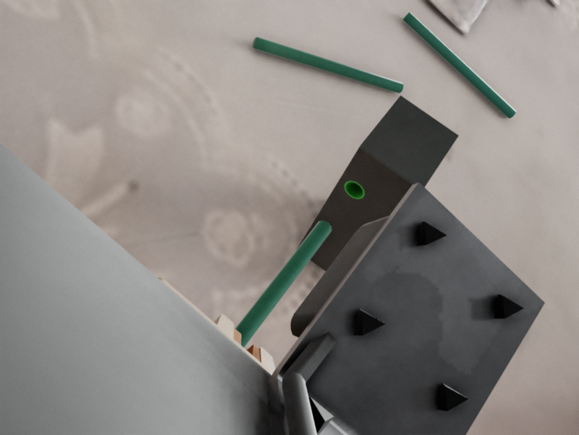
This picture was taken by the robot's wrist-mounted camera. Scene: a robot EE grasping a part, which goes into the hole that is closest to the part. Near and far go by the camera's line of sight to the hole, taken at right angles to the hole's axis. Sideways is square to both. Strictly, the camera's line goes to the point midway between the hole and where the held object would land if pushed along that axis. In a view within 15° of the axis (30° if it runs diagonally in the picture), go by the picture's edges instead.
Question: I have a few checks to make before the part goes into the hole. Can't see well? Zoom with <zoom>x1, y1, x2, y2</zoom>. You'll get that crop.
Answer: <zoom>250, 150, 400, 300</zoom>
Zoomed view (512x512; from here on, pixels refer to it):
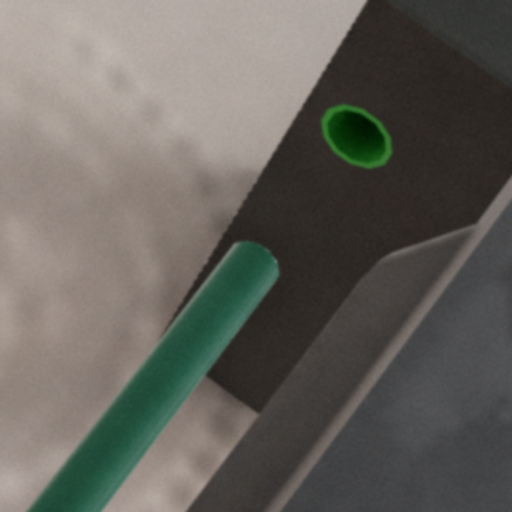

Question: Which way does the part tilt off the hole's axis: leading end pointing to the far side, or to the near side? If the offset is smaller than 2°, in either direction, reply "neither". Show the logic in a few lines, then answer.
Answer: If it were straight, the part would be seen about 52° from end-on
It's seen about 53° from end-on
Its tail end leans 53 - 52 = 1° to the far side, so its leading end points to the near side
Answer: neither

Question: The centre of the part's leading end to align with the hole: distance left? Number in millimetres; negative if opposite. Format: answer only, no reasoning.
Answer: -0.4

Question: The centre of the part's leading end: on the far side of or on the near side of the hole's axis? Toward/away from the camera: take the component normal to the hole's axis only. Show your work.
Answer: Leading end at [256, 259], hole at [356, 136]
Gap along the axis ≈ 16.9 mm
Pushed straight in, it lands at [342, 147]
Its miss has a component of 16.9 px to the far side
Scale that way ≈ 7.05 px/mm
Offset = 16.9 / 7.05 = 2.4 mm
Answer: Far side
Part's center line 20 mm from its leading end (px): [143, 408]
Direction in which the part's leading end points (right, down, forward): [0.52, -0.63, 0.58]
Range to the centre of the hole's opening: 22.0 cm
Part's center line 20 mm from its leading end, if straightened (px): [143, 407]
